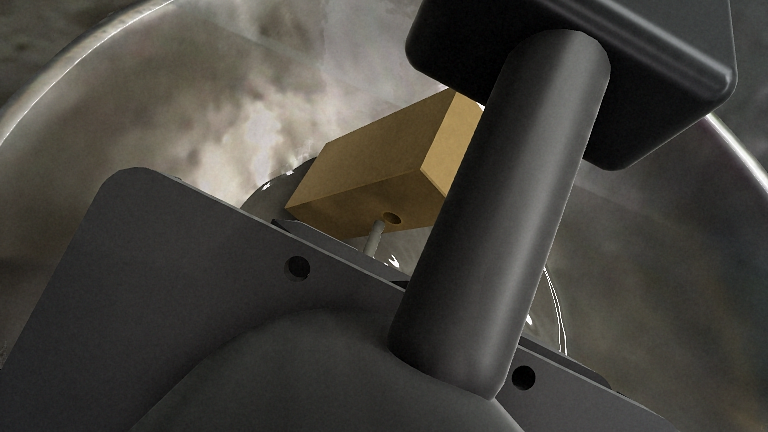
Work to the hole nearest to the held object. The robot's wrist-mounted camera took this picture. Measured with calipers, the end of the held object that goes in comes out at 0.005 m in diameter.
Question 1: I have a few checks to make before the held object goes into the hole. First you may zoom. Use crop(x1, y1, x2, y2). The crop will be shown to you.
crop(320, 190, 420, 290)
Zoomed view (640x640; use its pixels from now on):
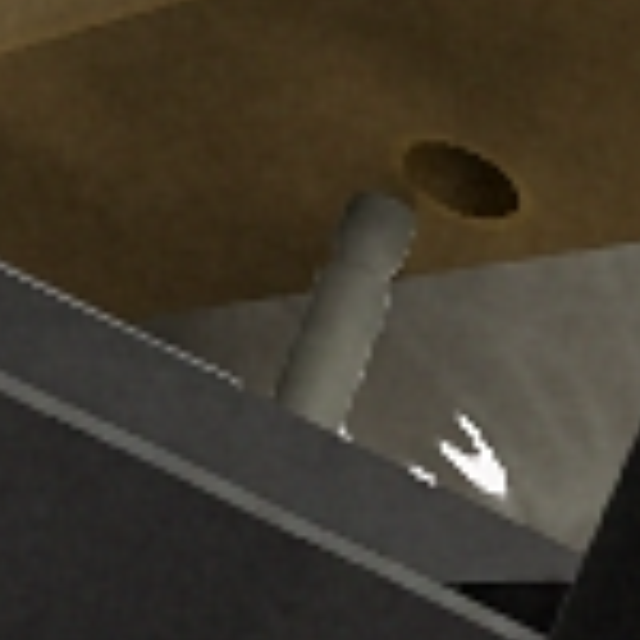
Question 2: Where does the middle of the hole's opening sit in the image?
[461, 181]
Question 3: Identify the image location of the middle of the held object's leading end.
[382, 211]
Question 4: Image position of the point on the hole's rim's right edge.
[517, 208]
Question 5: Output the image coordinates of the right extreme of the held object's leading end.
[416, 224]
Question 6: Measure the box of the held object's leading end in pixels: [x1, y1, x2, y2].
[348, 191, 417, 231]
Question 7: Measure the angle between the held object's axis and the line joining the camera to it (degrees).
63
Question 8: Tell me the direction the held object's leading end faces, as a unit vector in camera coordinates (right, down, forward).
[0.31, -0.83, 0.47]
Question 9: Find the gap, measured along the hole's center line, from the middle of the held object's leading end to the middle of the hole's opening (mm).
2.1
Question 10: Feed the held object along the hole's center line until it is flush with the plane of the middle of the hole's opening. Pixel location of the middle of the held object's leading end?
[395, 186]
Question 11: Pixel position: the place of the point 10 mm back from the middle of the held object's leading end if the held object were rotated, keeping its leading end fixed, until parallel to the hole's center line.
[322, 332]
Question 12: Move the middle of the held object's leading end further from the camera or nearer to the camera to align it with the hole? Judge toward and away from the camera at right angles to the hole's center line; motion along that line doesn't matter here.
nearer
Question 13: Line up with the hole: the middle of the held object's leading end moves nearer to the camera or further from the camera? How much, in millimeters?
4.6 mm nearer
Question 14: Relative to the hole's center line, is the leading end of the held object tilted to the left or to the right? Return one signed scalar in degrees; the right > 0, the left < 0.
-5
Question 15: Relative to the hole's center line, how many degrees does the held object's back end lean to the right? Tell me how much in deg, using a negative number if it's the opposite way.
+5
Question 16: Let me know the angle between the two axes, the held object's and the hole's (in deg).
5
